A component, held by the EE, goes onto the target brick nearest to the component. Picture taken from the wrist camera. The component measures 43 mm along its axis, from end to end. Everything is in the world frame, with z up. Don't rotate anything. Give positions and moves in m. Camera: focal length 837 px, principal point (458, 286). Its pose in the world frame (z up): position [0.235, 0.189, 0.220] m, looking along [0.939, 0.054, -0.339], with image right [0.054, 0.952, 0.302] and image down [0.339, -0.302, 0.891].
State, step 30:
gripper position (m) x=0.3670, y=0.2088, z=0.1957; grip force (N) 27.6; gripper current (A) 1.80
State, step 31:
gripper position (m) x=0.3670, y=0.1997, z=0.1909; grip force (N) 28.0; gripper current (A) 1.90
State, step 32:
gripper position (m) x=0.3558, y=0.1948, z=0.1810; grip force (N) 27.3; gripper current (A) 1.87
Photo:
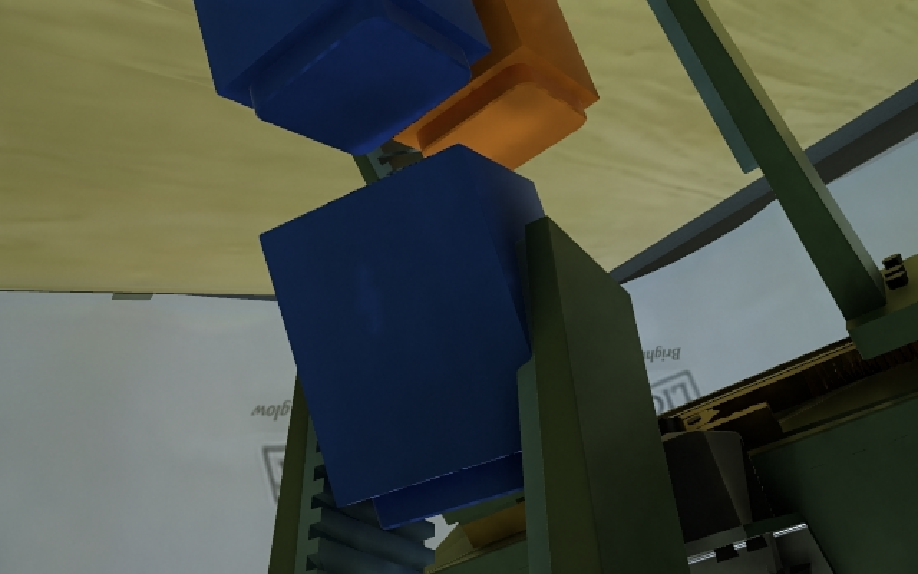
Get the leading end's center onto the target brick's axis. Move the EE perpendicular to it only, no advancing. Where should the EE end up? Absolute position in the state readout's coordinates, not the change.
x=0.3554, y=0.1945, z=0.1810
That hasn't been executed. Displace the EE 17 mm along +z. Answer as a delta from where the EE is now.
x=0.0000, y=0.0000, z=0.0170
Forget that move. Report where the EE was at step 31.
x=0.3670, y=0.1997, z=0.1909
